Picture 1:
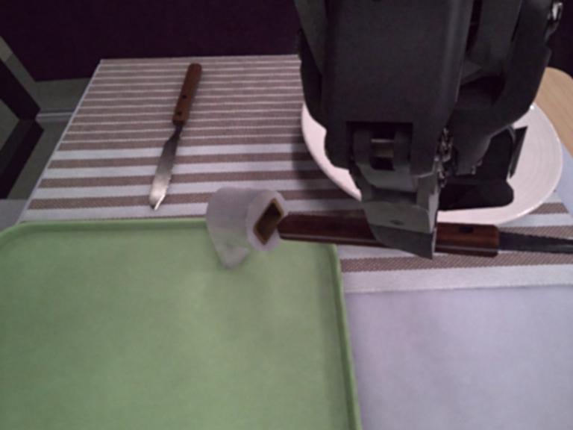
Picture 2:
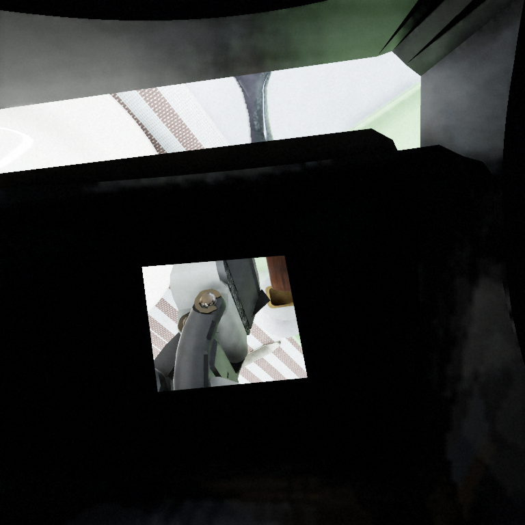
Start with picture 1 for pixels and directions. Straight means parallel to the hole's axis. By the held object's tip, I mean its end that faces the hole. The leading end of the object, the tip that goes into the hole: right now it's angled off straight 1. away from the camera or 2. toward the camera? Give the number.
2
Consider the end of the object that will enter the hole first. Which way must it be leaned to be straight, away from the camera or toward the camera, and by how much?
Away from the camera, 4°
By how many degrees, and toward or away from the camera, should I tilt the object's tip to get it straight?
4 degrees, away from the camera.
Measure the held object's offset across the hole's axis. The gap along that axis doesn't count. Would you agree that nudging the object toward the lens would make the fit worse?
No
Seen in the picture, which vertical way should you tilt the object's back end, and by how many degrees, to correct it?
Down, 5°
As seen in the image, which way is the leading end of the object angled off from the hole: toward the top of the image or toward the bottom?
bottom
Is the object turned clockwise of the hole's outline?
Yes.
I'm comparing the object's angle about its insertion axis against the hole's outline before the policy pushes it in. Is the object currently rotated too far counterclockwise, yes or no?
No.
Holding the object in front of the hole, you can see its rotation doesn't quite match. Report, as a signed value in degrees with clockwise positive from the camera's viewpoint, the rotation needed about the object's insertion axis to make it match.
-19 degrees
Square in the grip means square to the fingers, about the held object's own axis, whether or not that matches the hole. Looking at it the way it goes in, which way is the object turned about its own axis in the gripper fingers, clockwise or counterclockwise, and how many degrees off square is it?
14° clockwise
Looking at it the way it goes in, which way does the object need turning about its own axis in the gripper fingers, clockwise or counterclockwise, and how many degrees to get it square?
14° counterclockwise
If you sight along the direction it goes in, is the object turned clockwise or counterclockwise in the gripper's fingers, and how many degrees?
Clockwise, 14 degrees
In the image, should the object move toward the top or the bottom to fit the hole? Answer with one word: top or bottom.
top
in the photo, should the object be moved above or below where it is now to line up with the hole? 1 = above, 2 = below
1
